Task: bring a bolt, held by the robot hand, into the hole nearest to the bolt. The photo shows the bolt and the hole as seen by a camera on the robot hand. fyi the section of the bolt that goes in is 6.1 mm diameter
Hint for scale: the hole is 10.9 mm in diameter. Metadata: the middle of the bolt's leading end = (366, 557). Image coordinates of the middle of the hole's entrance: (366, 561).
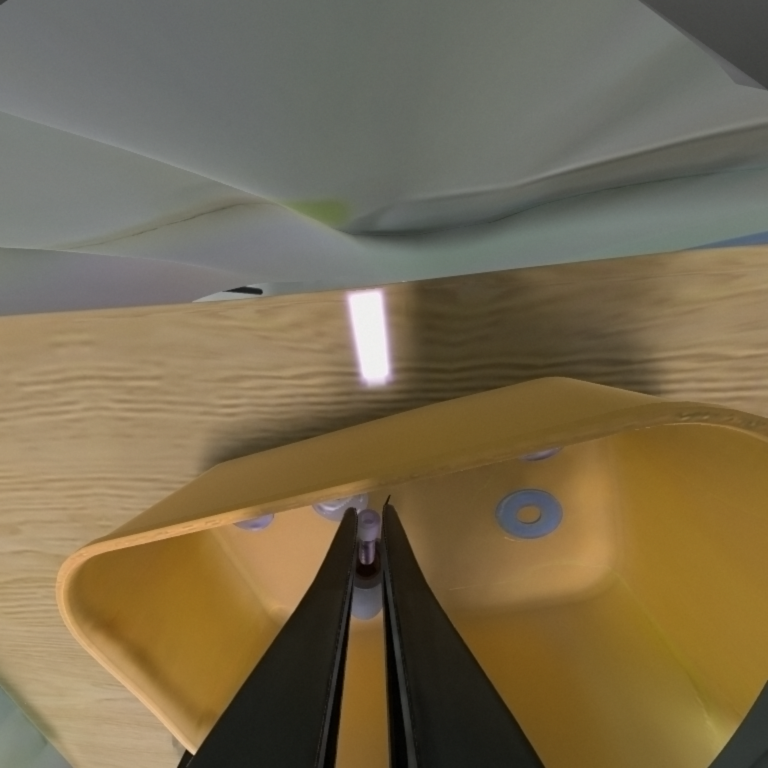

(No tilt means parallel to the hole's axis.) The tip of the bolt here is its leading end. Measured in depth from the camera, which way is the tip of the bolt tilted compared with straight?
Toward the camera

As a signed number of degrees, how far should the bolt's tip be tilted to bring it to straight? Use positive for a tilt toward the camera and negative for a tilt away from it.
-8°

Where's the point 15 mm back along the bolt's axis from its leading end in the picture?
(367, 532)

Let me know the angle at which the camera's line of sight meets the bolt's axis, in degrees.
33

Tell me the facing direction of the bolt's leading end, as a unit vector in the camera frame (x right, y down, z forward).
[-0.05, 0.93, 0.36]

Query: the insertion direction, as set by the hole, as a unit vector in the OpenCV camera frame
[-0.05, 0.87, 0.49]

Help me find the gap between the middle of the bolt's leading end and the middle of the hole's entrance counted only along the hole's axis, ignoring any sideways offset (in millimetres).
3.4

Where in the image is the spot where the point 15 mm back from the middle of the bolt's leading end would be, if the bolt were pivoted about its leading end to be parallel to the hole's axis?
(367, 537)

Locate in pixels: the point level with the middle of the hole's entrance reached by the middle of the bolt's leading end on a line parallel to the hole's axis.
(366, 561)
